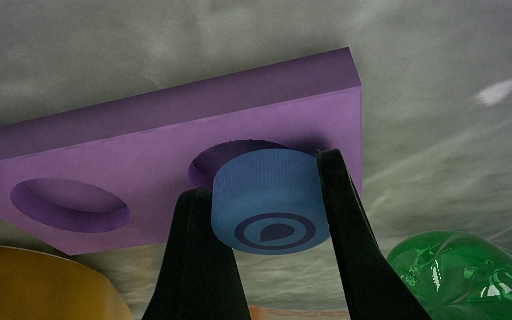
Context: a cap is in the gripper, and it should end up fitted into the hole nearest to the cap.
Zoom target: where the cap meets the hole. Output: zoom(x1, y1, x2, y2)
zoom(140, 40, 420, 320)
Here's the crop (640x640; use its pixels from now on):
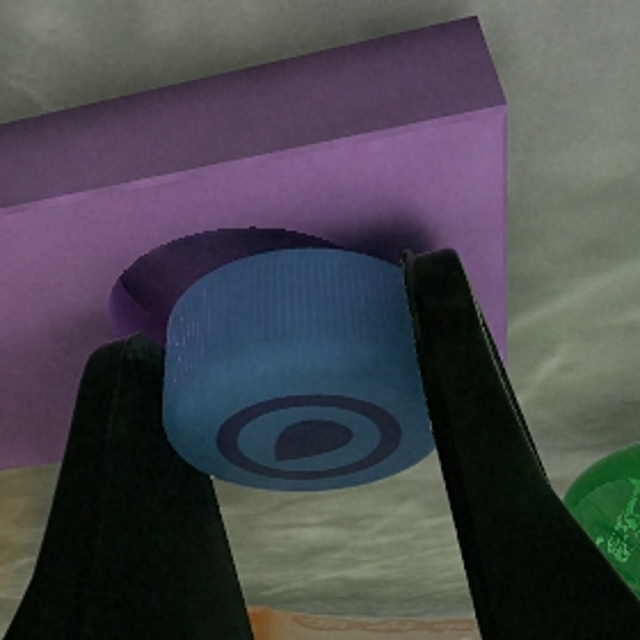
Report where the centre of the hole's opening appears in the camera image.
[248, 319]
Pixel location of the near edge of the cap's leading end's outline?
[303, 248]
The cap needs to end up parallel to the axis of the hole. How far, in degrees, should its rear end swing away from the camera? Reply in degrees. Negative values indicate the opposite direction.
+1
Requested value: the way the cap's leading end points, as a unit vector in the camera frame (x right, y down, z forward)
[-0.01, -0.78, 0.63]
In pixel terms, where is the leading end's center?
[302, 336]
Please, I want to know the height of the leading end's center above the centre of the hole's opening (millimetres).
3.1 mm
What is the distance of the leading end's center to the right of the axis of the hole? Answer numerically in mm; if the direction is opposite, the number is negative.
+6.6
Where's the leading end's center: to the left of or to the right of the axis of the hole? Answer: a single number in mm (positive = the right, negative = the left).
+6.6
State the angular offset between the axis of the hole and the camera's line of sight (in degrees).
55 deg
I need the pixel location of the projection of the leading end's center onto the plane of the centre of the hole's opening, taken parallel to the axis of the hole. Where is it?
[301, 315]
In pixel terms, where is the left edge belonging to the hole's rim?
[110, 325]
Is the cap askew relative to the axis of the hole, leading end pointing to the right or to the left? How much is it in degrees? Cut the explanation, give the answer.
right, 1 deg
